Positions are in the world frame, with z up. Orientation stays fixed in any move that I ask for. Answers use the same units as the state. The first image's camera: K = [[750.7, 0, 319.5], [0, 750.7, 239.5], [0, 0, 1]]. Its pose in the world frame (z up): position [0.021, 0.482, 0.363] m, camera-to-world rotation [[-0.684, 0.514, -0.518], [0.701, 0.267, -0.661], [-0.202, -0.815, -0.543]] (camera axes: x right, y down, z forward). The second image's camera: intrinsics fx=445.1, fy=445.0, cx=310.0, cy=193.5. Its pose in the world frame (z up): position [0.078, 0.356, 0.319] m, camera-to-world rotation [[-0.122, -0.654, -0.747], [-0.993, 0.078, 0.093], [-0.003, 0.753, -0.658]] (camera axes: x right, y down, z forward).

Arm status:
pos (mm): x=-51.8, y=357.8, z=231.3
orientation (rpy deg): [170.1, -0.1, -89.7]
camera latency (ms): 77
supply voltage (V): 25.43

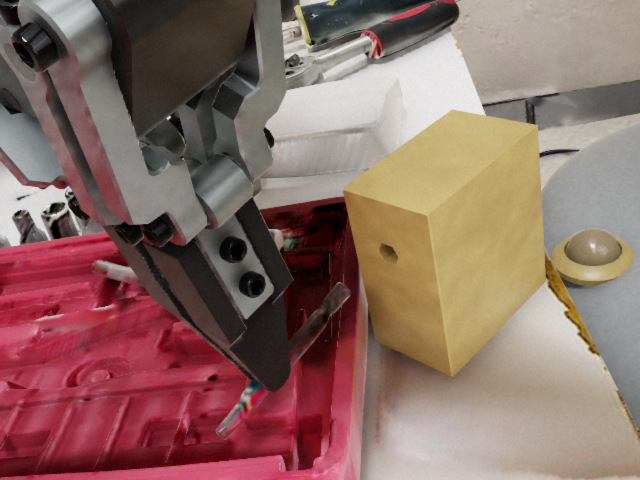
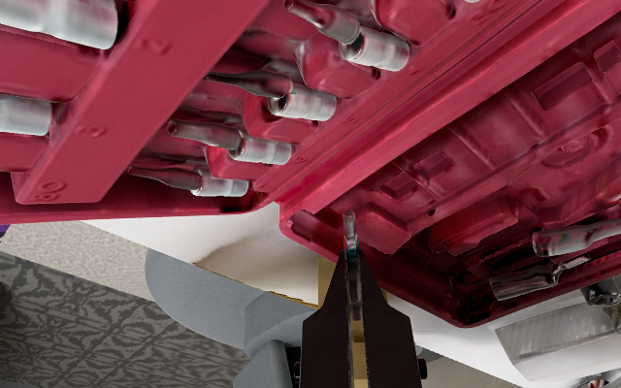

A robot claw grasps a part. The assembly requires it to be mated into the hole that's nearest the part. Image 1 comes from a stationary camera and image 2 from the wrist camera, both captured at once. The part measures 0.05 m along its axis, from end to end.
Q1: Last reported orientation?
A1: [170.1, -0.1, -89.7]
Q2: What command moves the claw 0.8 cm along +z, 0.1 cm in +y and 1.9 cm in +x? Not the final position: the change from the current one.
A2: x=19.0, y=1.0, z=8.0
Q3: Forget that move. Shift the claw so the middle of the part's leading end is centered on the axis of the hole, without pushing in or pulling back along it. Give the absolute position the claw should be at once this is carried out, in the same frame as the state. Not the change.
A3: x=-51.8, y=357.8, z=230.8
